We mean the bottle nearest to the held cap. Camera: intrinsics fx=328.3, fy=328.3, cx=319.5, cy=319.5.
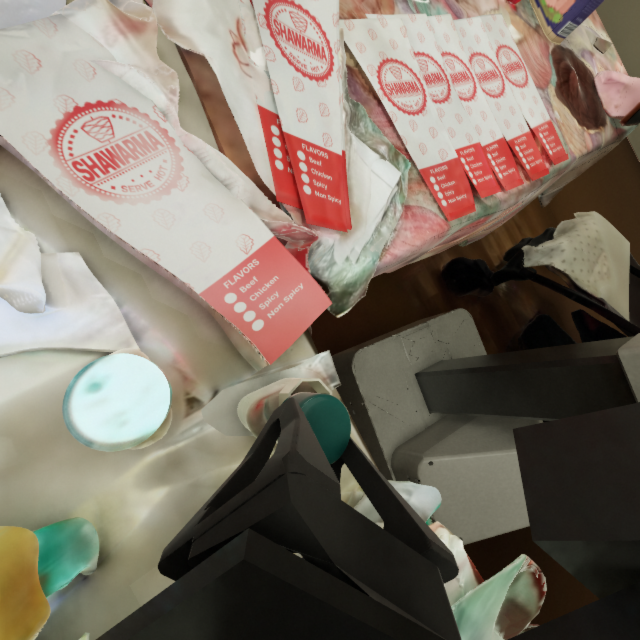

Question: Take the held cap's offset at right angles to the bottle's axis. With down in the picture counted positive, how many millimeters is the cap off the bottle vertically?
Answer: 12 mm
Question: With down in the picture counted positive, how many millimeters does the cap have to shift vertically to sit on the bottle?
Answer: -12 mm
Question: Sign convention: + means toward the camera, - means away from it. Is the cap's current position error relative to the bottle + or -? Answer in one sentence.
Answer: The error is +.
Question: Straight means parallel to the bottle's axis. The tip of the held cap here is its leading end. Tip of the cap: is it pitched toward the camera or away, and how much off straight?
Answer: Toward, 7°
